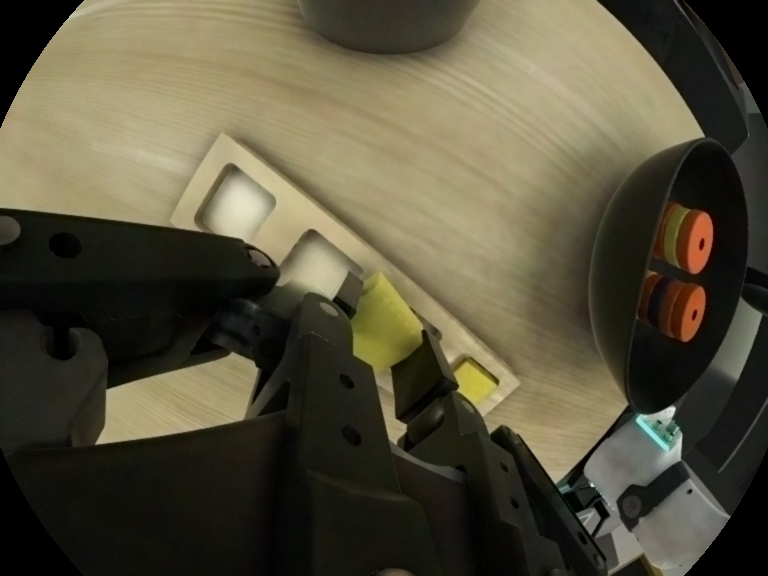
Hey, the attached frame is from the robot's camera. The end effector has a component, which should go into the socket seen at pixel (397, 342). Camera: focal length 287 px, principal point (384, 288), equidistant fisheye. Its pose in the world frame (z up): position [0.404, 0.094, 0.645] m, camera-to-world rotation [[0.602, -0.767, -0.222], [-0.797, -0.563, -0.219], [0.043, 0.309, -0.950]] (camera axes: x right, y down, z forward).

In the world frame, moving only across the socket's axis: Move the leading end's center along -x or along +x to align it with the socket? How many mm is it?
9.1 mm -x
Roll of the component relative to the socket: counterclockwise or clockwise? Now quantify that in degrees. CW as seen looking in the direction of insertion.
12° clockwise
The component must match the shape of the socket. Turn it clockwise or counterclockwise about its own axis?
Counterclockwise
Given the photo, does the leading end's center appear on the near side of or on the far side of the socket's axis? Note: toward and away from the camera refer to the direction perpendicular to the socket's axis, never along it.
Near side
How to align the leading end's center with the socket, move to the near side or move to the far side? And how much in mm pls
21.5 mm to the far side
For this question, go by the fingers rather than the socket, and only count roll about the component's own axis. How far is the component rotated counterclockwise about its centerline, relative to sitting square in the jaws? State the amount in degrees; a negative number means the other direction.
-14
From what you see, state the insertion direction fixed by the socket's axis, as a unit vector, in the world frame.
[0.00, 0.00, -1.00]
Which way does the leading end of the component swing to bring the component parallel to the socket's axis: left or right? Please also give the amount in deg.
6° left
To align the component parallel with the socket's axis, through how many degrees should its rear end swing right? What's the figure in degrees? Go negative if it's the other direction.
+6
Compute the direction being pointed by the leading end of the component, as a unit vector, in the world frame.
[0.10, -0.05, -0.99]
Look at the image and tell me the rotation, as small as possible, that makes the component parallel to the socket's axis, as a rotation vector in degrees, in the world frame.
[3, 6, 0]
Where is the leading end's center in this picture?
(373, 317)
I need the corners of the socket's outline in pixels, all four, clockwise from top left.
(396, 295), (445, 335), (398, 381), (348, 347)
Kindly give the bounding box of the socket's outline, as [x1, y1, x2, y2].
[348, 295, 445, 381]
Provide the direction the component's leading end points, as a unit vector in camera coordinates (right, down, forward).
[0.05, -0.36, 0.93]
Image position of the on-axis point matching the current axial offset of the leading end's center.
(400, 357)
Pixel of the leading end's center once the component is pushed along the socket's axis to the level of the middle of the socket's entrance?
(373, 304)
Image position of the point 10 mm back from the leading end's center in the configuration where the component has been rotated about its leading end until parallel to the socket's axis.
(373, 327)
